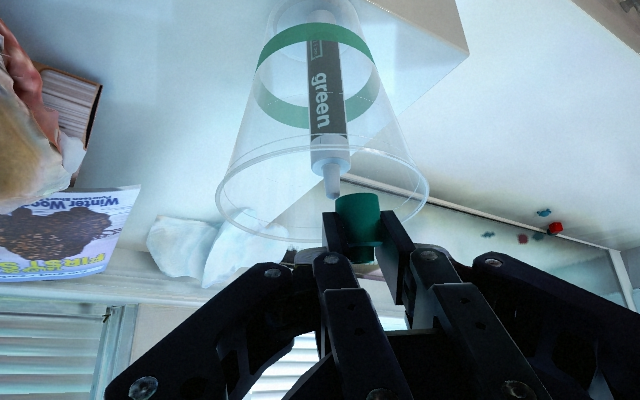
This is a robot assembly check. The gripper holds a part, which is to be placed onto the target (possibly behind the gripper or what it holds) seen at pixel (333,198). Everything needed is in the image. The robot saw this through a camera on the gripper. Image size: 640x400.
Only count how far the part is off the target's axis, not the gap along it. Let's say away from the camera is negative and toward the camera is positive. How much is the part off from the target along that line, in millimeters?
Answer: +2.0 mm
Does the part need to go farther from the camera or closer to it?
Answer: Farther from the camera, by 2.0 mm.
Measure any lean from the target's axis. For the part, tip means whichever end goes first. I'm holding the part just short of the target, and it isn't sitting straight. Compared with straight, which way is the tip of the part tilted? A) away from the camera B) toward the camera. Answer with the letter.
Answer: B
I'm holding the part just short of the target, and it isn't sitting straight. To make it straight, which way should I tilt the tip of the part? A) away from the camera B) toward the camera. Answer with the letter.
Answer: A
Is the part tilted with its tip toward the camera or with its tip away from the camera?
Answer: It's tilted 11° with its tip toward the camera.
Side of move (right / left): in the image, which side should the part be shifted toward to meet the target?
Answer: Left
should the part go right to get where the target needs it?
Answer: no
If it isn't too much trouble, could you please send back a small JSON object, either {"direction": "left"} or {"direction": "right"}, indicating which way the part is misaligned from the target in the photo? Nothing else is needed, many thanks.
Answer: {"direction": "right"}
